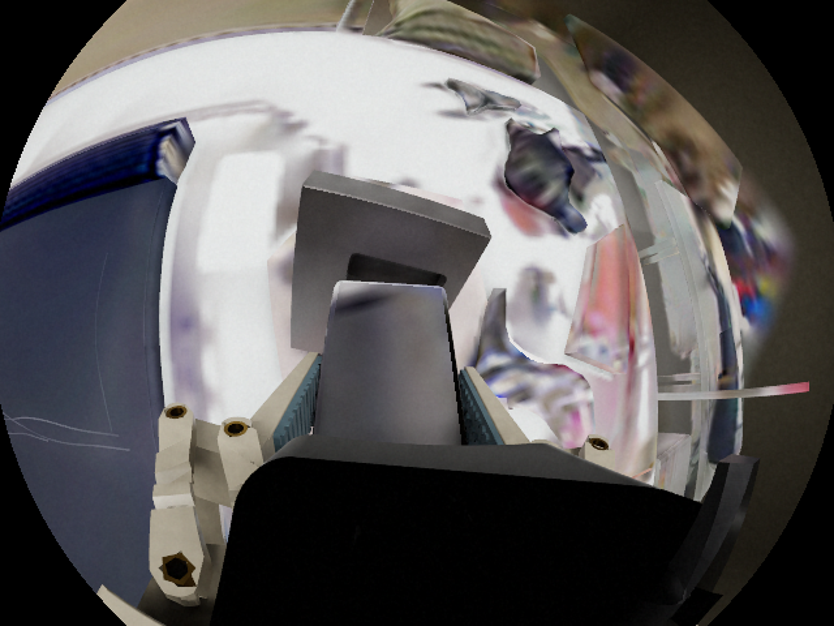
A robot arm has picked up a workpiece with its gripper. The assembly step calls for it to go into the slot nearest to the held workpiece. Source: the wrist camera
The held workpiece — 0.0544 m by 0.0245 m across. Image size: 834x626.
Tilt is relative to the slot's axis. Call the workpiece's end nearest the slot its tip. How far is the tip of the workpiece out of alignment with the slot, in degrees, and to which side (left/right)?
2 degrees, left
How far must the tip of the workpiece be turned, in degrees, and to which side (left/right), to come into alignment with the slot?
2 degrees, right
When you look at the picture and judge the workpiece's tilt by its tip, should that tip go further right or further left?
The tip should go further right.
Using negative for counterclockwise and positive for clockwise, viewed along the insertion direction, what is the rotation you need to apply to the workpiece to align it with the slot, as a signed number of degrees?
+12°
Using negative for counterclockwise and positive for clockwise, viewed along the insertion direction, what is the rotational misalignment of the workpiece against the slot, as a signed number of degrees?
-12°
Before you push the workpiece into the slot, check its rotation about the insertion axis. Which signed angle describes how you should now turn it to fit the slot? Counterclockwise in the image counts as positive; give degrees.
-12°
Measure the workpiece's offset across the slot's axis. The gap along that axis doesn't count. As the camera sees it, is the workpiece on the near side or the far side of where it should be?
the near side
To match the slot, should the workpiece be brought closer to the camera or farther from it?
Farther
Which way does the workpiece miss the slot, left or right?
left
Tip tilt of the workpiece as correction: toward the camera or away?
As correction, the tip should be tilted 3° away from the camera.
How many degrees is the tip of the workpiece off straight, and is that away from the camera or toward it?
3°, toward the camera
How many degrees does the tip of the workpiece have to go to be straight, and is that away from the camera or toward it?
3°, away from the camera
